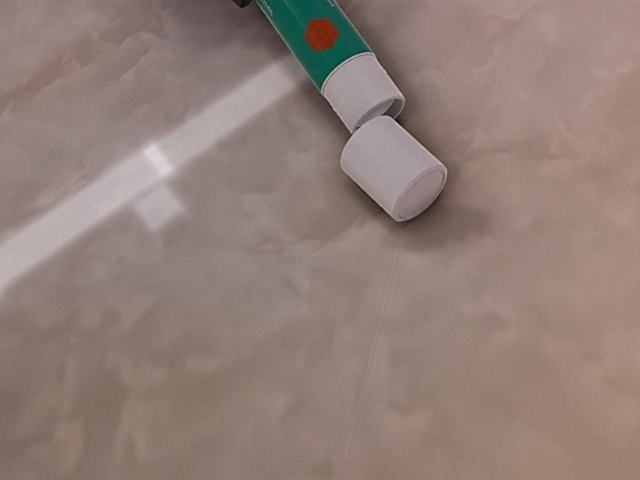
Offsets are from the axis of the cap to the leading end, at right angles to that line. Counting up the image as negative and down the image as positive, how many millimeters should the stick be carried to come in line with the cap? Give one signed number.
+8 mm
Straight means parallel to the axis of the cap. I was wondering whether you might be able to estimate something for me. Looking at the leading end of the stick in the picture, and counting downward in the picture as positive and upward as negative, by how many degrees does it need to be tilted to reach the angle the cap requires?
-11°
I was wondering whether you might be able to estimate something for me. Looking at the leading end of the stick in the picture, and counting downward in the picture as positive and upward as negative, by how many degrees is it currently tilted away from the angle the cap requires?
+11°
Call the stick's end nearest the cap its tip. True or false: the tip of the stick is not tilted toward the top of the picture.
True
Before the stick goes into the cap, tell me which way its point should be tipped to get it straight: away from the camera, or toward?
Toward
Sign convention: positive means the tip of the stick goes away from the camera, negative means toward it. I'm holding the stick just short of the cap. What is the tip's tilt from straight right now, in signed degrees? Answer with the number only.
8
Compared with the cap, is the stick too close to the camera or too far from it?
Too far
